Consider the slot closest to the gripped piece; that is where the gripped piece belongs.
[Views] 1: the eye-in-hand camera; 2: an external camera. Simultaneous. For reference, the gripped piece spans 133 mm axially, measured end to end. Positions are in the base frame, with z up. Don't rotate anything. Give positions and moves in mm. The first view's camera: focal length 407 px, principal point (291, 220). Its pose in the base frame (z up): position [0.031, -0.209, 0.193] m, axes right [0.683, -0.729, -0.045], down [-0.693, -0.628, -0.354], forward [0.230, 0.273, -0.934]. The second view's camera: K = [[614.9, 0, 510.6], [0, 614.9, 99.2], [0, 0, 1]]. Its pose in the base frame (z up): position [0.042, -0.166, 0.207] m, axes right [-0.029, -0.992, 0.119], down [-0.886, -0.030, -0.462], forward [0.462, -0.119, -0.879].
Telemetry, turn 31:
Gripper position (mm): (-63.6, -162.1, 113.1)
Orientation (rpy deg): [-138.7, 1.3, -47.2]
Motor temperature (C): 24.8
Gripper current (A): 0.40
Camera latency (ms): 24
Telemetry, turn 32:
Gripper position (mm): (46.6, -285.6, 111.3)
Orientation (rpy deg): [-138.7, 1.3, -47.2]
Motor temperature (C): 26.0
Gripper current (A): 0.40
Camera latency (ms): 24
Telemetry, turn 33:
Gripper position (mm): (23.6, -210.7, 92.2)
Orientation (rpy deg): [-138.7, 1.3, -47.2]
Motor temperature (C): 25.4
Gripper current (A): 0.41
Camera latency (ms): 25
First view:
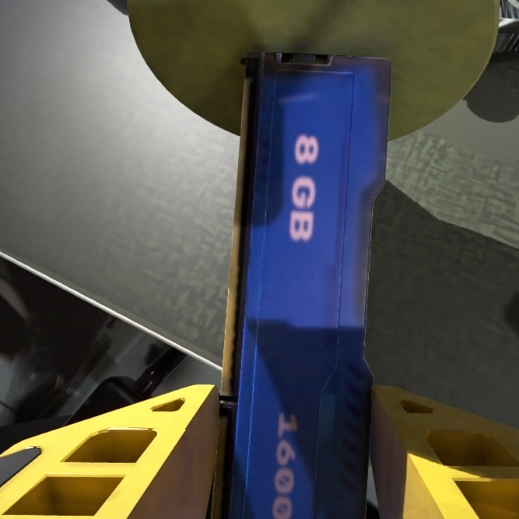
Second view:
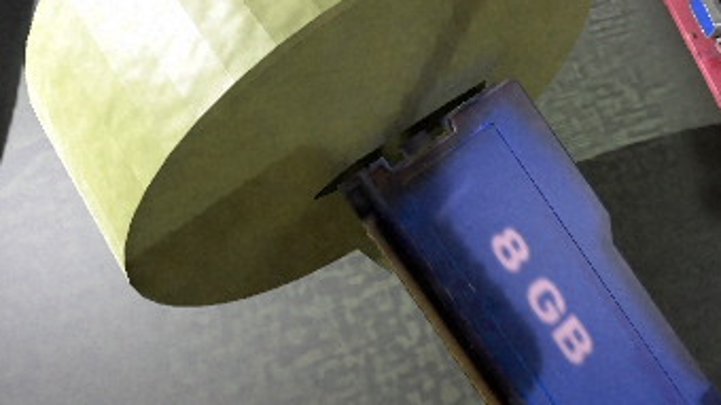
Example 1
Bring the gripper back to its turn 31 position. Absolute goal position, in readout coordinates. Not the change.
(-63.6, -162.1, 113.1)

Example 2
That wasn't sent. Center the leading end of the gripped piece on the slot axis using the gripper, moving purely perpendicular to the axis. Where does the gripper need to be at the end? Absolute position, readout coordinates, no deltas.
(22.0, -208.6, 86.5)

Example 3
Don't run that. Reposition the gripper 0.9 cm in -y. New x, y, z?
(23.6, -219.7, 92.2)
